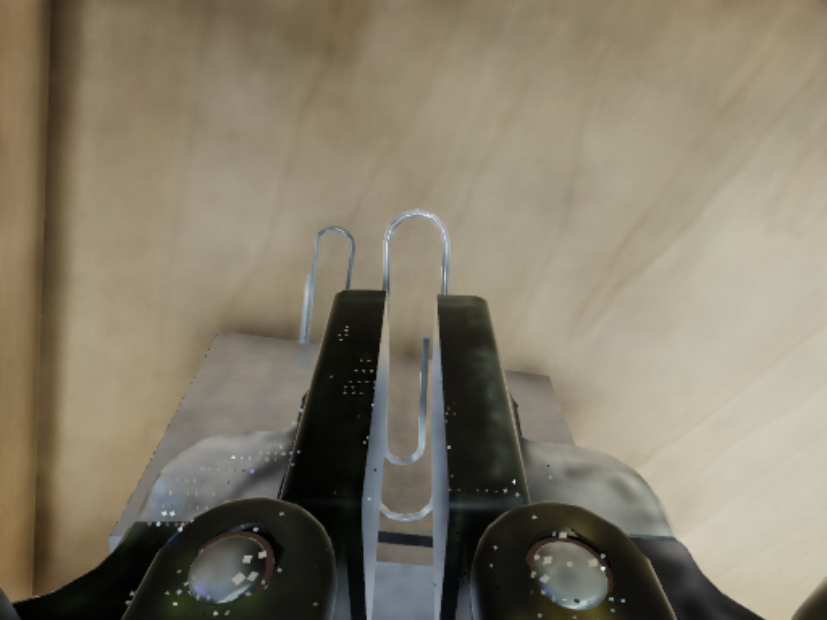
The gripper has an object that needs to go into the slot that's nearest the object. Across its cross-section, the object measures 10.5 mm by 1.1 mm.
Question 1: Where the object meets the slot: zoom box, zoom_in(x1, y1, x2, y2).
zoom_in(250, 290, 580, 620)
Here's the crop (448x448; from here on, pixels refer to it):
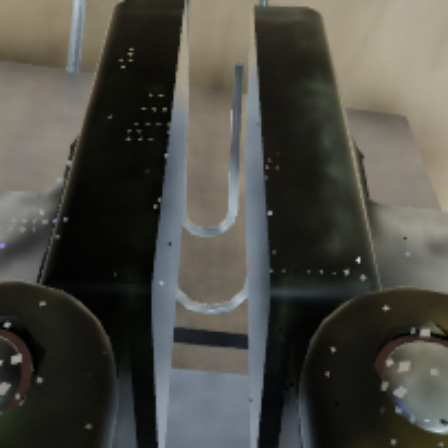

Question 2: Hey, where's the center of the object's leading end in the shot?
[210, 313]

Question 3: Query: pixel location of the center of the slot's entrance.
[205, 337]

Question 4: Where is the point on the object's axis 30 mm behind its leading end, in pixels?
[216, 72]

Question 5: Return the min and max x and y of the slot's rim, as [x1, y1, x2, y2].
[159, 326, 251, 348]

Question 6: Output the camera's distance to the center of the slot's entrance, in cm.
10.0 cm

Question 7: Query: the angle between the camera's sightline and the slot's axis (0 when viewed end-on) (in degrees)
38 deg

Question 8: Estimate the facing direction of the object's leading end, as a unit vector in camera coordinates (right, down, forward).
[-0.03, 0.96, 0.28]

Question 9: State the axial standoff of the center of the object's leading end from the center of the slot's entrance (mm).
7.3 mm

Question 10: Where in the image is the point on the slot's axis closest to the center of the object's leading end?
[215, 298]

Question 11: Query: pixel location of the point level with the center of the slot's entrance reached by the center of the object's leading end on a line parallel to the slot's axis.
[200, 352]

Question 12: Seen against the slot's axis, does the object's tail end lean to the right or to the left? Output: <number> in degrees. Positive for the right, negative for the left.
-11

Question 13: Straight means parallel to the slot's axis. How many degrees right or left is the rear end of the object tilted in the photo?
11° left.

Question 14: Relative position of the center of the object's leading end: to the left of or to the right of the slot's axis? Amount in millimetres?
Left, 0.2 mm

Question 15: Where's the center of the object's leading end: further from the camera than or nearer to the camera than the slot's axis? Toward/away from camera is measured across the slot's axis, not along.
Nearer

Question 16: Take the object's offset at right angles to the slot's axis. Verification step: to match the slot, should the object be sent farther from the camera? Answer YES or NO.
YES

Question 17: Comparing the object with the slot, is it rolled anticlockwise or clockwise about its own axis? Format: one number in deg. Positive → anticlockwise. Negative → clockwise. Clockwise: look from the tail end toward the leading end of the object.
-1

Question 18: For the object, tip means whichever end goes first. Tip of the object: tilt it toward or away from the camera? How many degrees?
Away, 12°

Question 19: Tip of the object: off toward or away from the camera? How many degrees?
Toward, 12°
